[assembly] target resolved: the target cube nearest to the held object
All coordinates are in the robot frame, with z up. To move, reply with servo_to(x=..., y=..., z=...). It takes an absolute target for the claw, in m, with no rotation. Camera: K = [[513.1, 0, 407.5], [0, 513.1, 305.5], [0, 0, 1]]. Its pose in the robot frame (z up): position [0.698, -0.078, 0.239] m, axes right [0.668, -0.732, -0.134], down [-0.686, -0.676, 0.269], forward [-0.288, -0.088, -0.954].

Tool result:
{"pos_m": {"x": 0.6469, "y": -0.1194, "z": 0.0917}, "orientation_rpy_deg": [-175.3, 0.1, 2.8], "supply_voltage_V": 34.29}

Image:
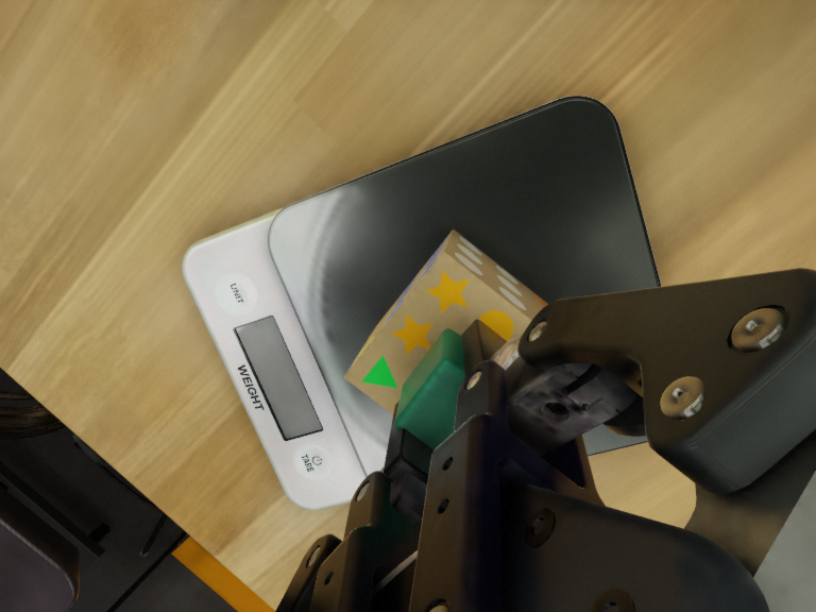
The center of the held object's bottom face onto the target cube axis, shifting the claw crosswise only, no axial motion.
servo_to(x=0.6469, y=-0.1196, z=0.0917)

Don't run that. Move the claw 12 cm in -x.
servo_to(x=0.5269, y=-0.1194, z=0.0917)
